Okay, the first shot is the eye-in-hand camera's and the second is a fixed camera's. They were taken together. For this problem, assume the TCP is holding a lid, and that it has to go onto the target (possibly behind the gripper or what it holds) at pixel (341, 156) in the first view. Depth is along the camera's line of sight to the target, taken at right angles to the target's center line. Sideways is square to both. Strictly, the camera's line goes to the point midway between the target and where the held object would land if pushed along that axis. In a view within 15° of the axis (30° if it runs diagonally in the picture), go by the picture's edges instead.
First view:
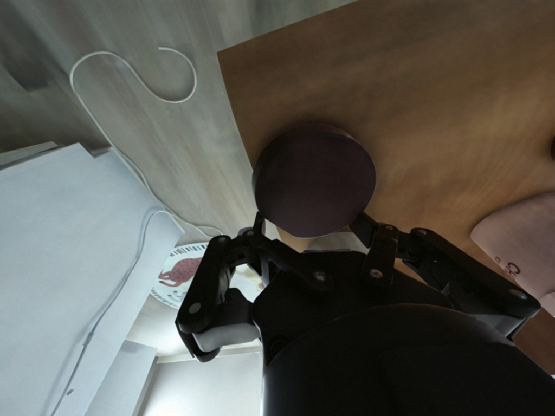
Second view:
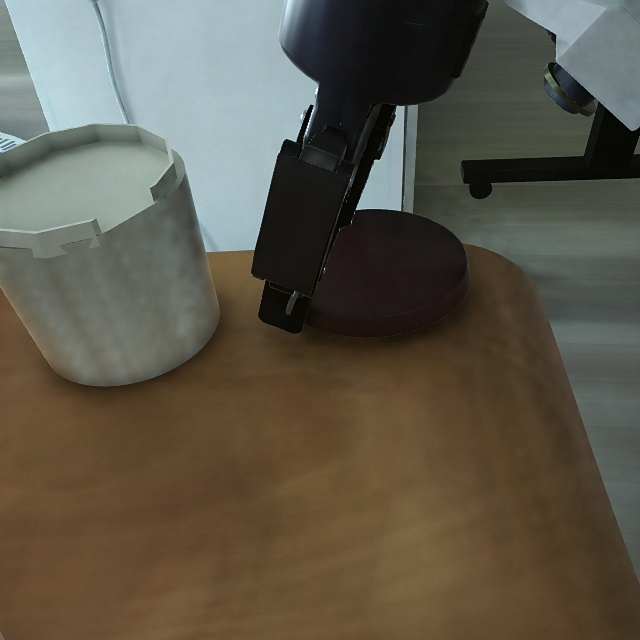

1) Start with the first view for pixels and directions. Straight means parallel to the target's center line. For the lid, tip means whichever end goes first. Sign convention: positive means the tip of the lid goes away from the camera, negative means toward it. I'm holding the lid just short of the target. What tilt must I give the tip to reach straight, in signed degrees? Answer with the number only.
2
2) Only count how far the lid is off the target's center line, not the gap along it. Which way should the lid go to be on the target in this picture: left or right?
right
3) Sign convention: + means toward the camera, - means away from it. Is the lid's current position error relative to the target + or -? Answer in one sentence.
The error is -.
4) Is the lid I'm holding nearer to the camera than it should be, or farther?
It's farther than it should be.
